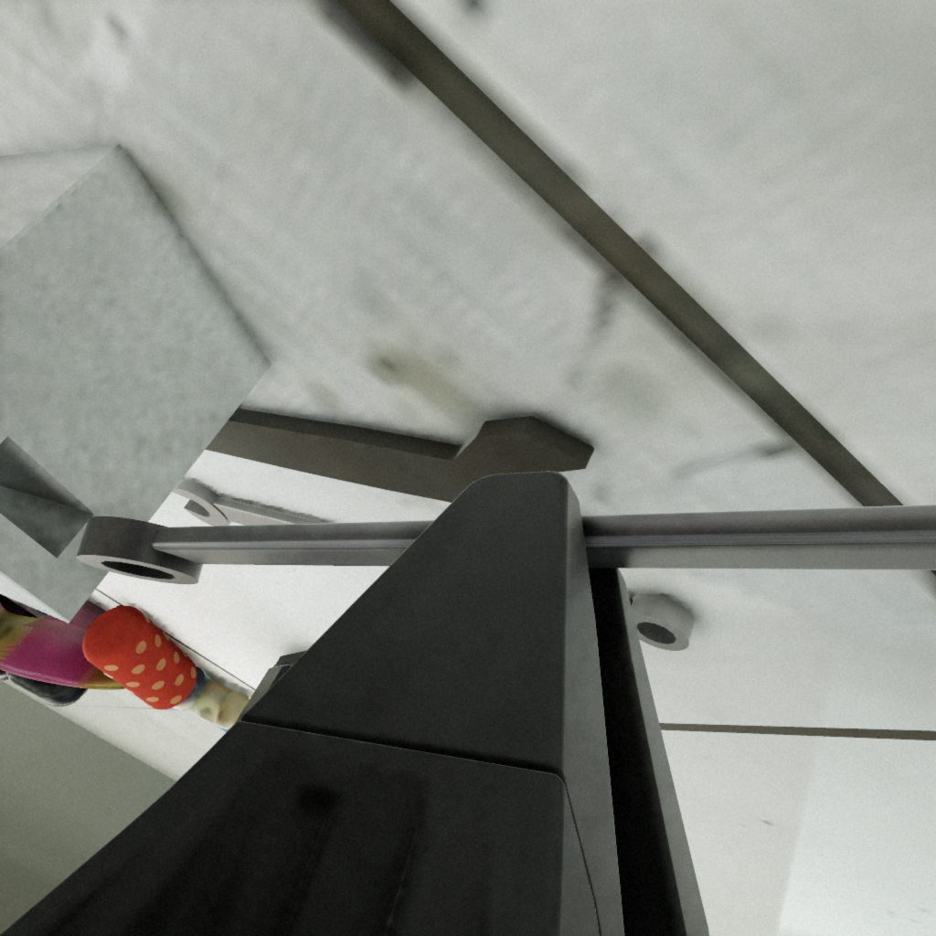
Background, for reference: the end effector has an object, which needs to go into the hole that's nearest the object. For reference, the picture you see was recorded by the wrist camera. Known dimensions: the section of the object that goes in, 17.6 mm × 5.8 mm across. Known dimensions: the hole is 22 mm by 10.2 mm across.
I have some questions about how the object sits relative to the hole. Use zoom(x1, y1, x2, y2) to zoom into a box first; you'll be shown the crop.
zoom(0, 320, 580, 900)
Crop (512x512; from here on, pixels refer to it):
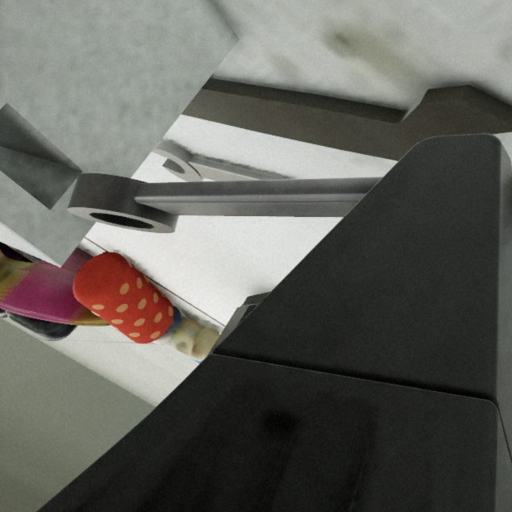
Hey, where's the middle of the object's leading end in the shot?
[95, 204]
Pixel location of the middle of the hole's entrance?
[29, 158]
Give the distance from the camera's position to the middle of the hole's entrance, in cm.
15.7 cm
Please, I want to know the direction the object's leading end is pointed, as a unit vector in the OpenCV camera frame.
[-0.85, 0.06, 0.53]
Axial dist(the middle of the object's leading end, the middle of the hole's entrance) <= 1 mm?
no
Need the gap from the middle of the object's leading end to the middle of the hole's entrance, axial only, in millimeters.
22.7 mm
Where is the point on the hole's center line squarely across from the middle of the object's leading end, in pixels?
[100, 179]
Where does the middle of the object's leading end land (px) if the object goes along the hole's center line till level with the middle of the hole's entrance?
[25, 181]
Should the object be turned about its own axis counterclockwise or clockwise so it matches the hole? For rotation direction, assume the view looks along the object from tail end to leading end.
clockwise
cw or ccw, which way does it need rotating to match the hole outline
cw
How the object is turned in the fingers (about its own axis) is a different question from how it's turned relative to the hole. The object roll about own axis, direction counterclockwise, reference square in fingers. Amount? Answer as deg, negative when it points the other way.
19
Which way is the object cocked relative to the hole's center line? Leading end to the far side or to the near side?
far side
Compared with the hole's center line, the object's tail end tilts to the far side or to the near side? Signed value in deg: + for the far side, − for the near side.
-5
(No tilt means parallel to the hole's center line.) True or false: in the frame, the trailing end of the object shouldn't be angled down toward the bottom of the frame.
False
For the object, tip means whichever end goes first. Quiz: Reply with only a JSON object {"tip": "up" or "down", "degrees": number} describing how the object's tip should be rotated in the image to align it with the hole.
{"tip": "up", "degrees": 11}
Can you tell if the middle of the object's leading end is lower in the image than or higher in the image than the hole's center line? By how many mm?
lower, 4.4 mm
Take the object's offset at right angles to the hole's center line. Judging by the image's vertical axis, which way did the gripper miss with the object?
Down
